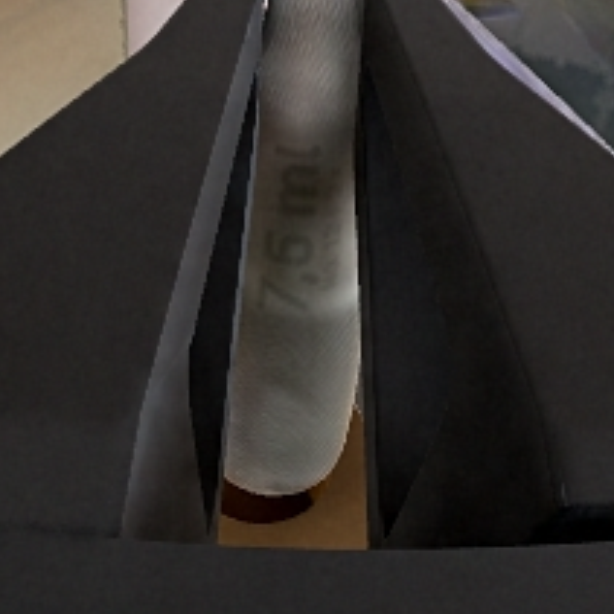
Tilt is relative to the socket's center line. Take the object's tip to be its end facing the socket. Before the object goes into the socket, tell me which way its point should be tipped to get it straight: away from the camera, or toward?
Away

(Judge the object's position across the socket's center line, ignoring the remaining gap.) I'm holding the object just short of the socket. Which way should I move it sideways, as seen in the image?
Left.

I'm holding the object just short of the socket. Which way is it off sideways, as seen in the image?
Right.

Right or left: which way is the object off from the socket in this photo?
It's off to the right.
